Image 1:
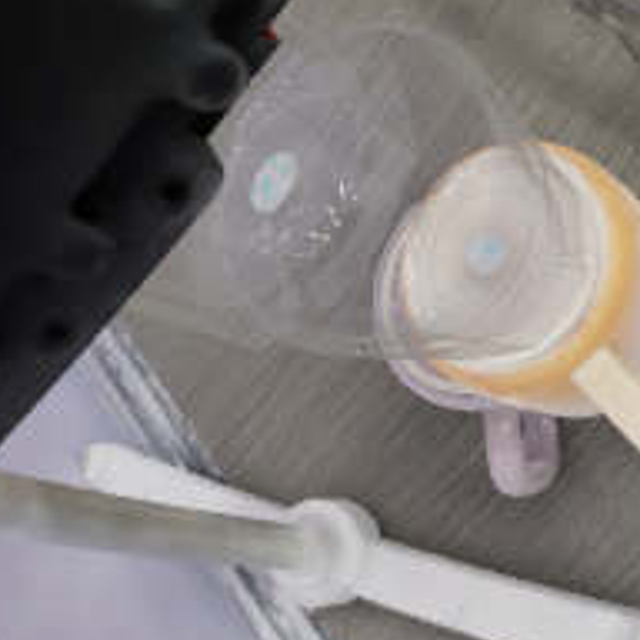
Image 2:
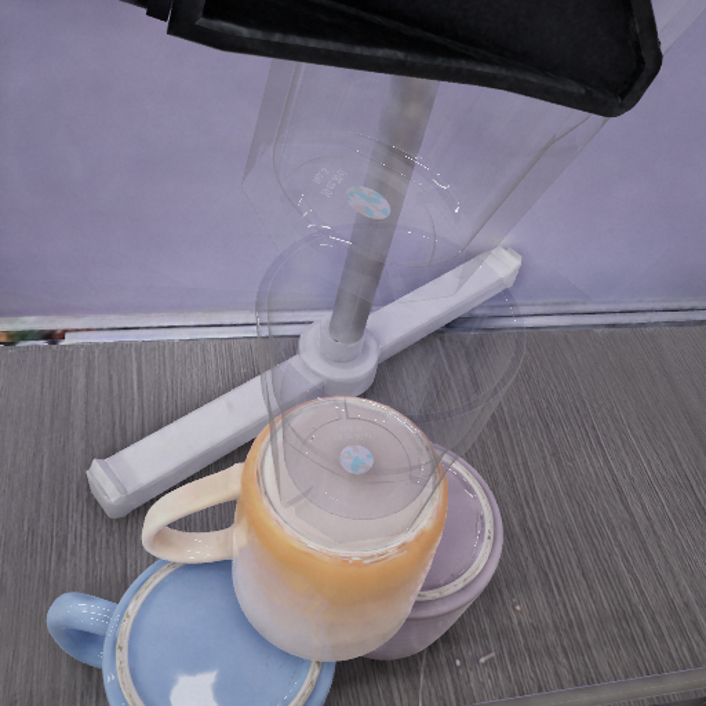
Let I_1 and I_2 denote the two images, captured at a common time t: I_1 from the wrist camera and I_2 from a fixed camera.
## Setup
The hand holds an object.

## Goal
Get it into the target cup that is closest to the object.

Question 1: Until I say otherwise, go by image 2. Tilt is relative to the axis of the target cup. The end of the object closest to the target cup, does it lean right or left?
It leans left.

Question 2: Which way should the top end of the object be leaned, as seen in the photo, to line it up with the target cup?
Left

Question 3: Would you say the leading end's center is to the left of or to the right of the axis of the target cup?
Left

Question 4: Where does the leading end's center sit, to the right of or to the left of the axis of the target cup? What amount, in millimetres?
Left, 14.9 mm

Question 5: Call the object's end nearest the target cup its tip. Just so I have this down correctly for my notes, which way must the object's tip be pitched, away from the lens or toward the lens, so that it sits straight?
Away

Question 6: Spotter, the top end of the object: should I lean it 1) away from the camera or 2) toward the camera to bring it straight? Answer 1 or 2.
2
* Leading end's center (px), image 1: (293, 193)
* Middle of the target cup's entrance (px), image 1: (349, 180)
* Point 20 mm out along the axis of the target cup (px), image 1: (302, 156)
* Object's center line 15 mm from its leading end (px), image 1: (239, 162)
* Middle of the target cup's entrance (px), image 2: (392, 311)
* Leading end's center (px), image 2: (359, 218)
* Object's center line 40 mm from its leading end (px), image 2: (425, 92)
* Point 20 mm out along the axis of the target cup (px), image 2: (404, 264)
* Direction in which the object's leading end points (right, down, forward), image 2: [-0.38, 0.63, 0.67]
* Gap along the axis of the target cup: 32.6 mm
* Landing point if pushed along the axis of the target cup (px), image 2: (345, 300)
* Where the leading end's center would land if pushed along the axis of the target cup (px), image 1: (372, 230)
